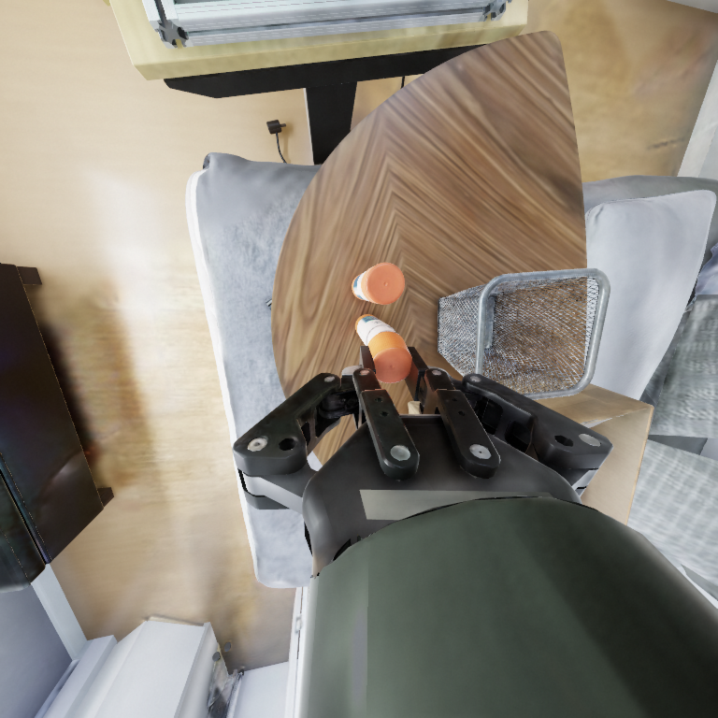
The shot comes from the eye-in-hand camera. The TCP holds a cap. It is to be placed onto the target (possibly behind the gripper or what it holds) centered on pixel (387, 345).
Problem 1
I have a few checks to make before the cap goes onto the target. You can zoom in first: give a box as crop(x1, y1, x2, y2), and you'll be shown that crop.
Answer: crop(320, 290, 420, 390)
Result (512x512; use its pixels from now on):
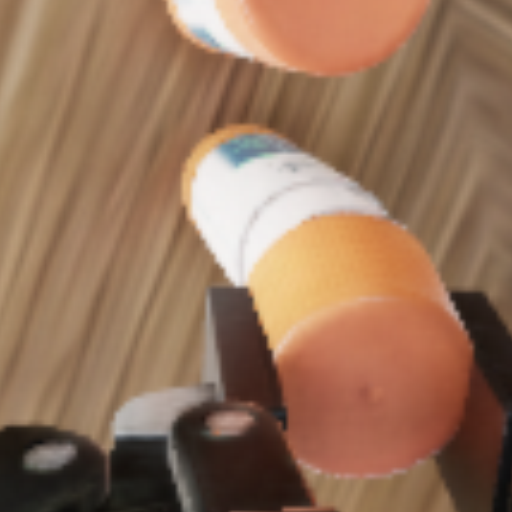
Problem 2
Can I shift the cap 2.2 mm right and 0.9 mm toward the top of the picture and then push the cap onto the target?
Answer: No. Swing the cap's rear end 3.4° right and 13.7° toward the top of the picture, pivoting on its leading end. Then make that move, and push it straight on.
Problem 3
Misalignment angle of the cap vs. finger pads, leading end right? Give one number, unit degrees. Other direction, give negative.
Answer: -0.6
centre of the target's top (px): (345, 287)
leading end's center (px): (339, 302)
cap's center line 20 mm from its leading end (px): (364, 375)
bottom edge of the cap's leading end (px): (332, 387)
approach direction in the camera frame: [-0.12, -0.27, 0.95]
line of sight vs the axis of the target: 18.8°
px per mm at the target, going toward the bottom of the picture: 6.7
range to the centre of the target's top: 17.7 cm
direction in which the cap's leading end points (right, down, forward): [-0.06, -0.49, 0.87]
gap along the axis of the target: 5.7 mm
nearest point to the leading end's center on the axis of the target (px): (354, 296)
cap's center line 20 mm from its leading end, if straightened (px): (376, 340)
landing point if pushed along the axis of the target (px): (330, 293)
